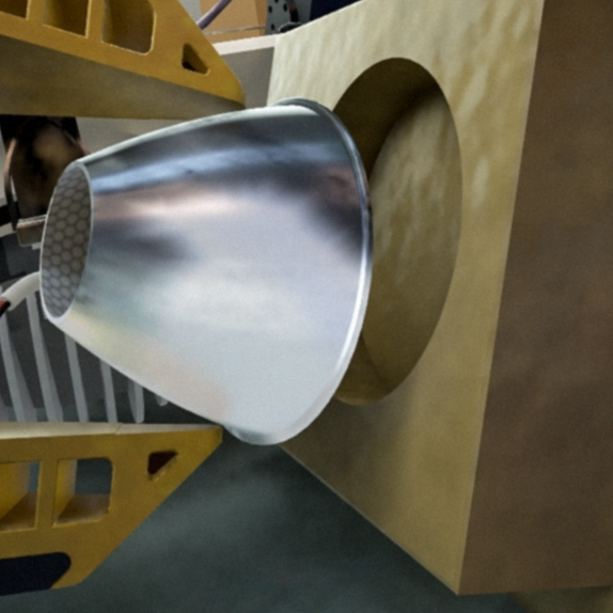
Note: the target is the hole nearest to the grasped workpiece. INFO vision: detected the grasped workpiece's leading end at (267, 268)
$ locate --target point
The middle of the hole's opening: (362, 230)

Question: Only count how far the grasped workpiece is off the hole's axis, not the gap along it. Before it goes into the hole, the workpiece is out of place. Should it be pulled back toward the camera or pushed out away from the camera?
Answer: Pulled back

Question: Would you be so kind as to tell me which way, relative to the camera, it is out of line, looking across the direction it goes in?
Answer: Away from the camera

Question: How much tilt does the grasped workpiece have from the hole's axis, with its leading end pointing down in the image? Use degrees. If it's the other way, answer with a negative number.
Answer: 1.1

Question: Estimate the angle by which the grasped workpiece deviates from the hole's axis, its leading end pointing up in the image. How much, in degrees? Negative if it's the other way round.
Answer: -1.1

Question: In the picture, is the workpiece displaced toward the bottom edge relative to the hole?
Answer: Yes

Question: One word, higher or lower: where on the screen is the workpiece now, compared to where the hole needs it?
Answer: lower

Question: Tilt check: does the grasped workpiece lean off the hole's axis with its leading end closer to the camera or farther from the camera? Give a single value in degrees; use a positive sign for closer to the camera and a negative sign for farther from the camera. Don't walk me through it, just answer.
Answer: -9.4

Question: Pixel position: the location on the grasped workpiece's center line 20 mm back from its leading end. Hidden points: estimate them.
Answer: (185, 257)

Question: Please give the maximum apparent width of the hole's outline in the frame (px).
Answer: 349

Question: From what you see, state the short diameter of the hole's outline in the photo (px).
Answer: 162

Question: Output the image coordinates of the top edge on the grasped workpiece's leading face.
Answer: (292, 98)

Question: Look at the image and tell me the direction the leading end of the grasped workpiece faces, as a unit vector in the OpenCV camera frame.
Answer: [0.83, 0.13, 0.55]

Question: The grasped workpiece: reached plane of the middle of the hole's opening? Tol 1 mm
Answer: No

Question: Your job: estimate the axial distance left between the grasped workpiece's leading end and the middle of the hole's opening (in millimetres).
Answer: 18

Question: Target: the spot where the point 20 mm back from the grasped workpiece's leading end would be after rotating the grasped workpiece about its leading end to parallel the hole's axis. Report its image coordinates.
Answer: (179, 258)

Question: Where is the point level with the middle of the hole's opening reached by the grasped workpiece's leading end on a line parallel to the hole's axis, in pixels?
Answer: (342, 276)

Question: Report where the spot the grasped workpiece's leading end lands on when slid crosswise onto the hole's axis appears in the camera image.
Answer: (286, 219)
